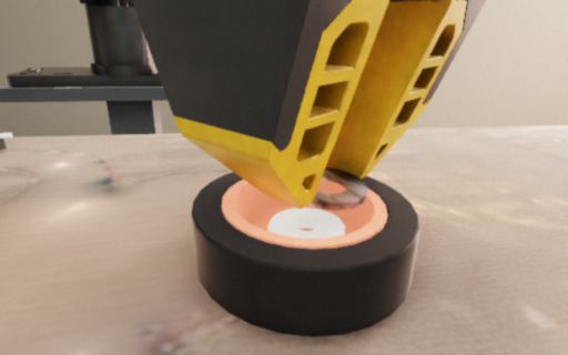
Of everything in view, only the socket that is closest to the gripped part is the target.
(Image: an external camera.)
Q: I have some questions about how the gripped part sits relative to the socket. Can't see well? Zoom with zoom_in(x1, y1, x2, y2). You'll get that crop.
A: zoom_in(120, 5, 470, 355)
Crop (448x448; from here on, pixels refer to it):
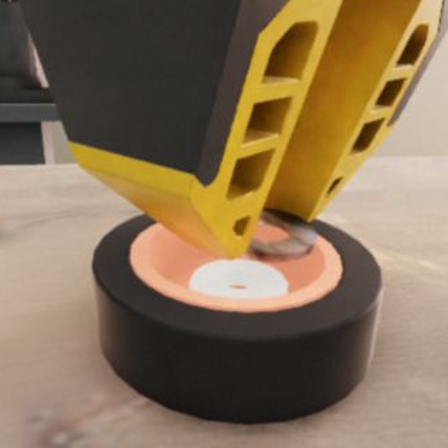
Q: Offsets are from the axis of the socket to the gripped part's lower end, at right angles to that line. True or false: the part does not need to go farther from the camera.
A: True
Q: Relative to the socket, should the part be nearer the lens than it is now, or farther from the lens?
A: Nearer
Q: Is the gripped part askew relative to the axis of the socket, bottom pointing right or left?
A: Left
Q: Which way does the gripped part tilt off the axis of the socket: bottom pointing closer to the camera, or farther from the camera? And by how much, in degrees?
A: Farther, 4 deg
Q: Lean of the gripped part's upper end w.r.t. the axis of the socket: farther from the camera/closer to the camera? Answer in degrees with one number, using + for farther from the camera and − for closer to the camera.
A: -4
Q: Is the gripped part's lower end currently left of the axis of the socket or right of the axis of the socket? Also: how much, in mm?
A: Right, 7 mm
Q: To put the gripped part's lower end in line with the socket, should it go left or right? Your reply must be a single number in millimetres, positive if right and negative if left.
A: -7
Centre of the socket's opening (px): [234, 250]
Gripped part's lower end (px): [264, 235]
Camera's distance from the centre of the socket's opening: 12.1 cm
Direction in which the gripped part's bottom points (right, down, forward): [-0.07, 0.90, 0.43]
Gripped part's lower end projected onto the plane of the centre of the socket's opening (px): [264, 240]
